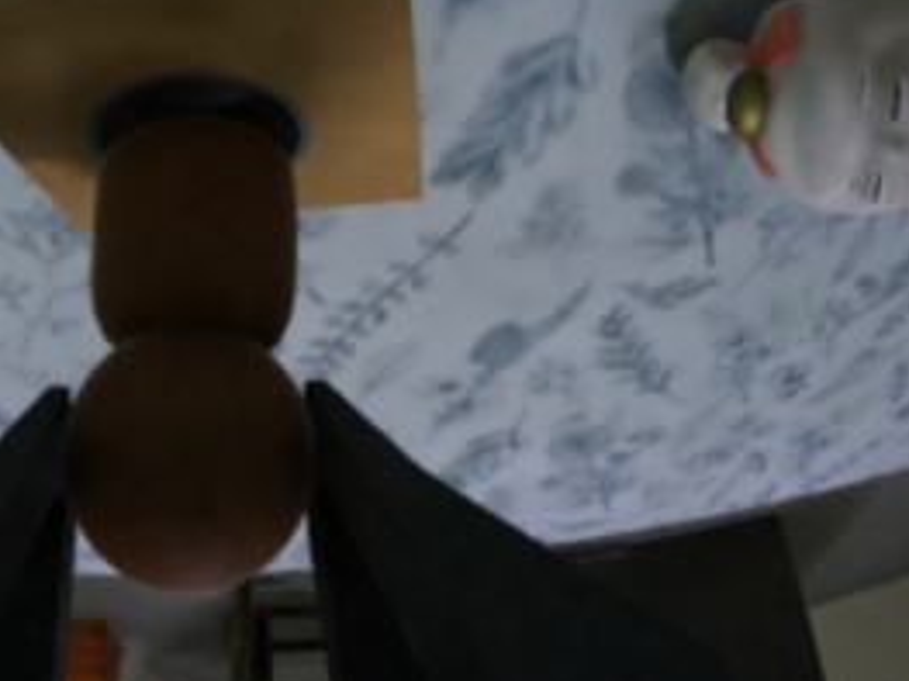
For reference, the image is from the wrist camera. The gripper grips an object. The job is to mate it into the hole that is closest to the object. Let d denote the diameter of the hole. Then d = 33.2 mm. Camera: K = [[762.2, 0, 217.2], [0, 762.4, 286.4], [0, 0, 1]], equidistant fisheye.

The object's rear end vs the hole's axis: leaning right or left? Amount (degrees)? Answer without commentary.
0°
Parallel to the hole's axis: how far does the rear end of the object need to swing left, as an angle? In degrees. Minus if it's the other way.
0
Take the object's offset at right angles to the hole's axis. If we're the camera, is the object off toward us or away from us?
away from us
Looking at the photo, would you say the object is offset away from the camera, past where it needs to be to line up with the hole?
Yes
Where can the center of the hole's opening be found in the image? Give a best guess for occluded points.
[198, 139]
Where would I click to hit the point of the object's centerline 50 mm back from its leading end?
[188, 475]
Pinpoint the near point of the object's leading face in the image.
[199, 110]
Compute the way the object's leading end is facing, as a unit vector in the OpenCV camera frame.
[0.02, -0.93, 0.36]
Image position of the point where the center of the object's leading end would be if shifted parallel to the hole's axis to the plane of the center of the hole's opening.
[197, 145]
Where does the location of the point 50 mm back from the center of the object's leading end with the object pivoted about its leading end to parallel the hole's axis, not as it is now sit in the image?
[187, 475]
